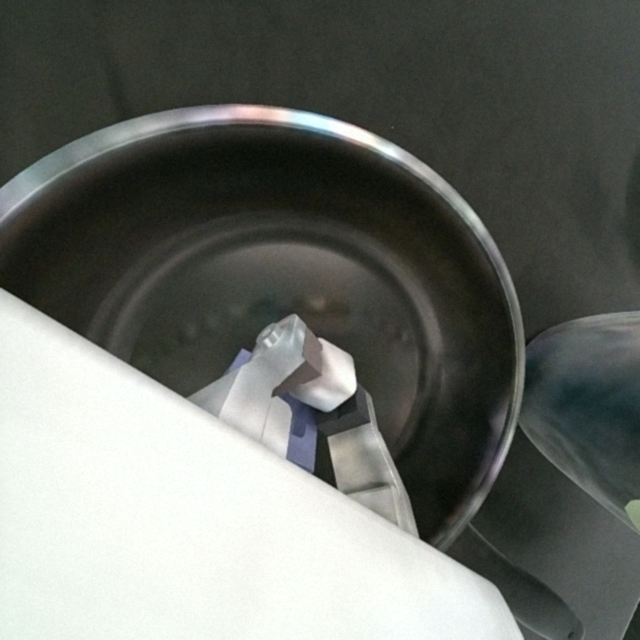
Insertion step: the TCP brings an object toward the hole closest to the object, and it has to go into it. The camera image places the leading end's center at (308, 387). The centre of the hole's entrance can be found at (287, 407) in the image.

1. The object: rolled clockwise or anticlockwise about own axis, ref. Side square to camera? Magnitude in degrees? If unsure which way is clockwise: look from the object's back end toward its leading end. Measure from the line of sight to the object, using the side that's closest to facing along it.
anticlockwise, 33.1°
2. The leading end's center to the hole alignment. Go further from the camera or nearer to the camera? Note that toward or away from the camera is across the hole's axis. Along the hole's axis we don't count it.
nearer
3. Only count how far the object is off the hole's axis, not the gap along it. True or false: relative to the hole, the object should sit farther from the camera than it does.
False
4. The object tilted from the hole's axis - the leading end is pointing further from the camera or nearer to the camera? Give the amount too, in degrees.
further, 1.6°
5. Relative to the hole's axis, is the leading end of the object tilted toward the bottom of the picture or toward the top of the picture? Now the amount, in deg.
up, 0.8°
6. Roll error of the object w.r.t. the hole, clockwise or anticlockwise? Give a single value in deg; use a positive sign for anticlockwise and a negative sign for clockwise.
+3.0
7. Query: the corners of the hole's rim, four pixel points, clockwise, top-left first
(273, 379), (309, 398), (304, 440), (260, 419)
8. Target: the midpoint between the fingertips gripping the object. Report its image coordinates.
(319, 364)
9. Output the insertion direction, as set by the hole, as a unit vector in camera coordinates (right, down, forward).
[-0.59, 0.67, 0.45]
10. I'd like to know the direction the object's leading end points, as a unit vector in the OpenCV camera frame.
[-0.58, 0.66, 0.48]
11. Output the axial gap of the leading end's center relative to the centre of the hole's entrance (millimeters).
13.4 mm
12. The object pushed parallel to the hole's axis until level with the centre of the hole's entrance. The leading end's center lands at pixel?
(290, 404)
